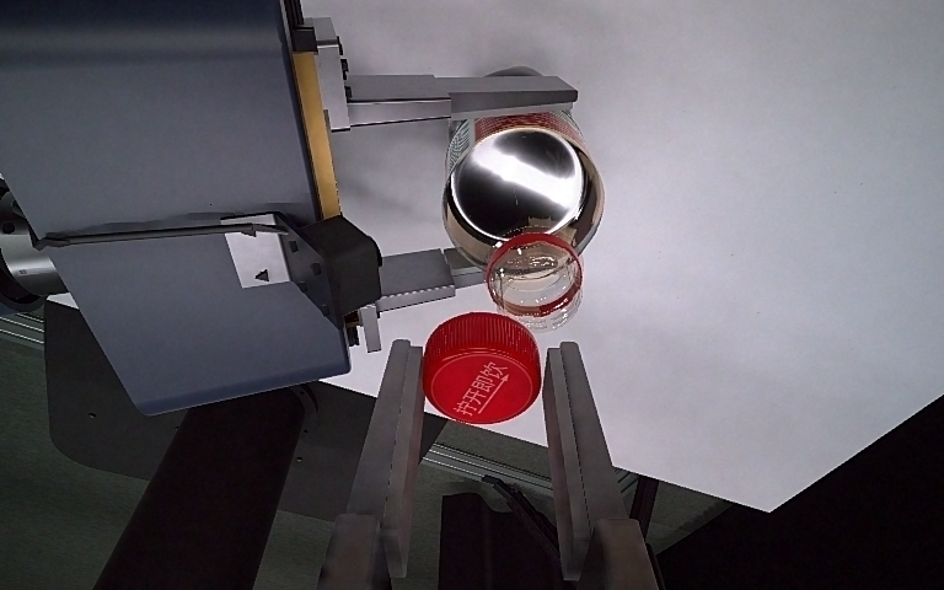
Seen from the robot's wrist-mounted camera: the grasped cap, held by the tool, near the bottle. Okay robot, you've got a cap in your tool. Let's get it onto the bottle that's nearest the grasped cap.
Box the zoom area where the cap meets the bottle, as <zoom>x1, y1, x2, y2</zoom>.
<zoom>330, 150, 630, 450</zoom>
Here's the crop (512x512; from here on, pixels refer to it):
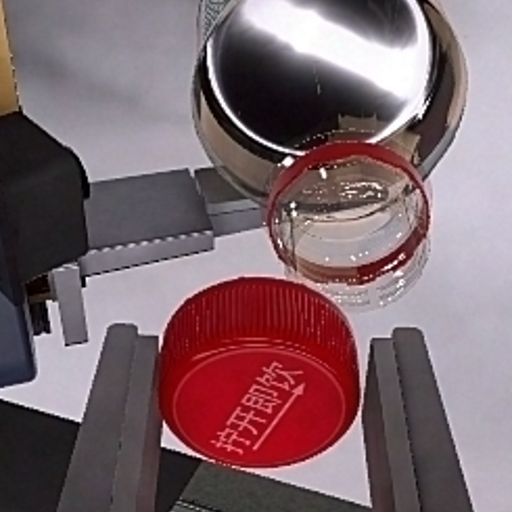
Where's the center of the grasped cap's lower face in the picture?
(258, 348)
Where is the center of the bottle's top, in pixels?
(355, 261)
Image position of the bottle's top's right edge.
(427, 254)
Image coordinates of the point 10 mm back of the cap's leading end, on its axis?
(258, 397)
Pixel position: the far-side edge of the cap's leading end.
(268, 413)
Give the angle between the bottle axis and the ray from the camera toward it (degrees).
39°
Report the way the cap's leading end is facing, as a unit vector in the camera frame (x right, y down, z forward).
[0.01, -0.62, 0.79]
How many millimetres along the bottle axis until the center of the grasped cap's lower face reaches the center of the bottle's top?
23.2 mm
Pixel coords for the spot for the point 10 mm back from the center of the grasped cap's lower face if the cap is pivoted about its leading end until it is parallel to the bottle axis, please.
(259, 396)
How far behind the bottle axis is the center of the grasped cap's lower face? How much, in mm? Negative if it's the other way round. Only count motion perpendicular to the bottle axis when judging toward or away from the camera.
-3.4
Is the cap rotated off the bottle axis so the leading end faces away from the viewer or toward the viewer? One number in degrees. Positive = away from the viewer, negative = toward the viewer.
-1
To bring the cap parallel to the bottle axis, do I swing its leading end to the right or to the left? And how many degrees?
left, 1°
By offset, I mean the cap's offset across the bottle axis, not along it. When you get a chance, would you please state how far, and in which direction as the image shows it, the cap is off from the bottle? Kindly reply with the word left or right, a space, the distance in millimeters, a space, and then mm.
left 17.1 mm
